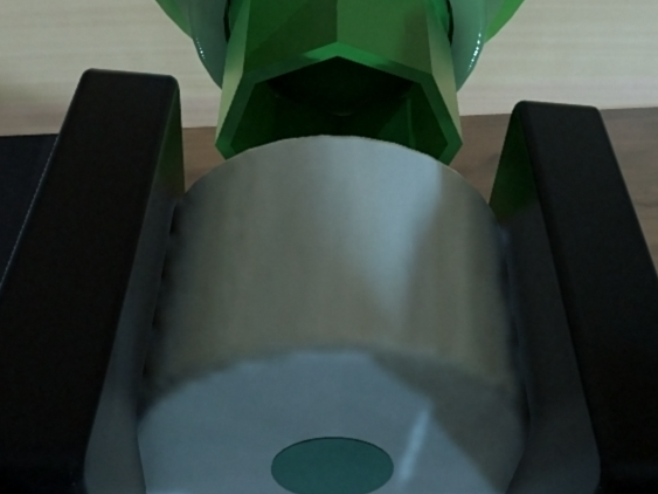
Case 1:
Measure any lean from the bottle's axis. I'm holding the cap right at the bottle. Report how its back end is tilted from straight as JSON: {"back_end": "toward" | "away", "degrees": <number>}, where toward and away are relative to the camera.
{"back_end": "toward", "degrees": 2}

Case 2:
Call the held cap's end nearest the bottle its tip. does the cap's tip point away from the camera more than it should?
yes

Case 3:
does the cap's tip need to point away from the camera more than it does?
no
